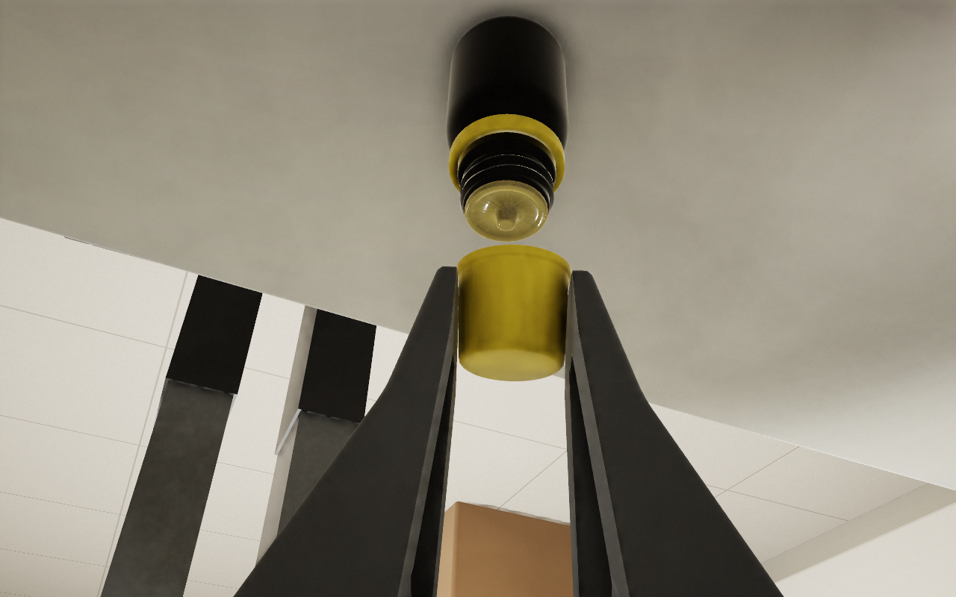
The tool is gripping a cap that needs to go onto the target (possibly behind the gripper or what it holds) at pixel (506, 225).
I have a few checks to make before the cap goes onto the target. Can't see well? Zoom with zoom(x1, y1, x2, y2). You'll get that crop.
zoom(370, 160, 610, 400)
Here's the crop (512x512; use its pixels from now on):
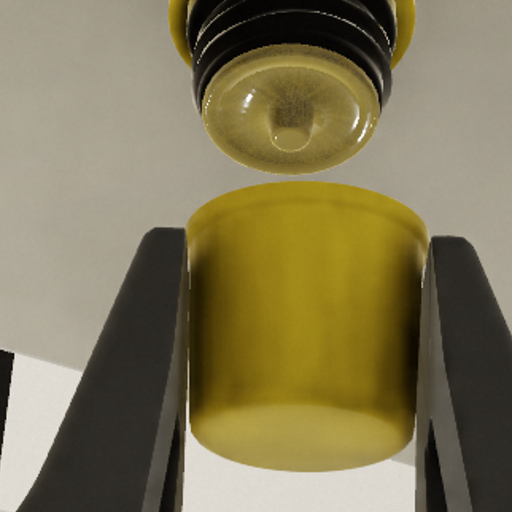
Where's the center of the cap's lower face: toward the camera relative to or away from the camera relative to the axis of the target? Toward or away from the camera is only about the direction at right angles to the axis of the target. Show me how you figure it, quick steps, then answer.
Leading end at (306, 237), target at (290, 140)
Gap along the axis ≈ 4.1 mm
Pushed straight on, it lands at (306, 202)
Its miss has a component of 62.4 px away from the camera
Scale that way ≈ 7.65 px/mm
Offset = 62.4 / 7.65 = 8.2 mm
Answer: Away
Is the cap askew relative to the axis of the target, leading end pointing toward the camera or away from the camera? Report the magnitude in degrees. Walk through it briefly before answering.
If it were straight, the cap would be seen about 50° from end-on
It's seen about 64° from end-on
Its rear end leans 64 - 50 = 14° away from the camera, so its leading end points toward the camera
Answer: Toward, 14 degrees
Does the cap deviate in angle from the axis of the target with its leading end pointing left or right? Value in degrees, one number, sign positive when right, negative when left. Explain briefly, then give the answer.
Leading end at (306, 237)
10 mm back along its center line: (303, 341)
If it were straight, that would be at (306, 327)
The difference has a component of 2.3 px left
At about 11.64 px/mm, that's 2.3 / 11.64 = 0.2 mm
Its rear end leans asin(0.2 / 10) = 1° that way, so its leading end points right
Answer: 1
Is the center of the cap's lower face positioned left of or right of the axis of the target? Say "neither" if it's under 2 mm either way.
neither
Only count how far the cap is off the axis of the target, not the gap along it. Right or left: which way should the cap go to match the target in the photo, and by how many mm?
Left, 1.5 mm
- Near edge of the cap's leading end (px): (306, 179)
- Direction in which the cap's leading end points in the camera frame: [0.04, -0.91, 0.41]
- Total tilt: 14 degrees
